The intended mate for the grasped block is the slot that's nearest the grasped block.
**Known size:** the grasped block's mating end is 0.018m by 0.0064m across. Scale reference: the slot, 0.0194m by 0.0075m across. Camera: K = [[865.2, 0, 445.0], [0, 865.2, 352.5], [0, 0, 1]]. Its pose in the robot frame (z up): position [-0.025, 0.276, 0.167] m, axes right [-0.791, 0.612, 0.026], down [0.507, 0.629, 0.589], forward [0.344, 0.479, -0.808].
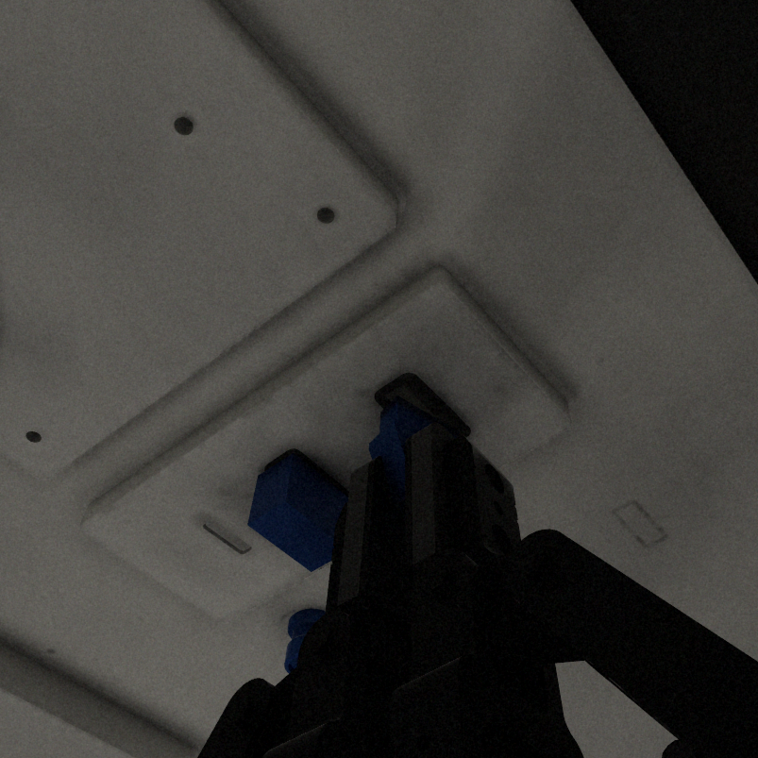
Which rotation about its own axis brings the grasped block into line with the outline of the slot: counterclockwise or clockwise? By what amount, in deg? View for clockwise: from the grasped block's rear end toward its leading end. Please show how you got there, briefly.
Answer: Across its leading end, its midline runs from (388, 403) to (450, 439)
Matched to the slot, that would run from (395, 398) to (444, 444)
So it's rolled about 14° counterclockwise
Answer: 14° clockwise
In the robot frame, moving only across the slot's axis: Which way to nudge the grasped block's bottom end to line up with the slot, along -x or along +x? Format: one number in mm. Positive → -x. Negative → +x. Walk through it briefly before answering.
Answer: Move right ≈ 0.8 mm, along [-0.78, 0.62, 0.00]
Move farther from the camera ≈ -2.0 mm, along [0.62, 0.78, 0.00]
x: 0.8 × -0.78 + -2.0 × 0.62 = -1.9 mm
Answer: 1.9
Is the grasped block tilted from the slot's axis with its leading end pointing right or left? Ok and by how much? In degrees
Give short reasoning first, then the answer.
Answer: Leading end at (420, 422)
10 mm back along its center line: (420, 451)
If it were straight, that would be at (420, 451)
The difference has a component of 0.3 px right
At about 4.54 px/mm, that's 0.3 / 4.54 = 0.1 mm
Its rear end leans asin(0.1 / 10) = 1° that way, so its leading end points left
Answer: 1° left
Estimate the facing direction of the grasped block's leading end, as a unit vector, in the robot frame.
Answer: [0.00, -0.01, -1.00]
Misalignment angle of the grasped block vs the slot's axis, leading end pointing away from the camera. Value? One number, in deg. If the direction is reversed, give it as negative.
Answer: 0
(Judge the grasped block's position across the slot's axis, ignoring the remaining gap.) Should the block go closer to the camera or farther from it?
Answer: Closer
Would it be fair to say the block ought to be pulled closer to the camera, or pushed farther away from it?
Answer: pulled
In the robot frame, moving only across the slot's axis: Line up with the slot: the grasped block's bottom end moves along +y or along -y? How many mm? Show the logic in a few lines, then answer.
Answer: Move right ≈ 0.8 mm, along [-0.78, 0.62, 0.00]
Move farther from the camera ≈ -2.0 mm, along [0.62, 0.78, 0.00]
y: 0.8 × 0.62 + -2.0 × 0.78 = -1.1 mm
Answer: 1.1 mm -y
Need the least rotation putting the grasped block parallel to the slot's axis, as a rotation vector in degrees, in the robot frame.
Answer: [1, 0, 0]
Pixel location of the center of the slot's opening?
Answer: (423, 414)
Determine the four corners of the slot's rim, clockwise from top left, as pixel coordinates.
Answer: (383, 396), (409, 380), (462, 431), (436, 446)
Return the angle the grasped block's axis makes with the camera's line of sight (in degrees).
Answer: 41
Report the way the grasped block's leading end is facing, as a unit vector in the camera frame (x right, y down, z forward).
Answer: [-0.03, -0.59, 0.80]
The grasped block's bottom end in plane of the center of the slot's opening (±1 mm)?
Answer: Yes
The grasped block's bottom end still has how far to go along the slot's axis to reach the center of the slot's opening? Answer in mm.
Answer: 0.4 mm
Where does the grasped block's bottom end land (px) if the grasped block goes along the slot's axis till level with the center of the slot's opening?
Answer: (420, 421)
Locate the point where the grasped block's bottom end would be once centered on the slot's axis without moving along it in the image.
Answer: (423, 415)
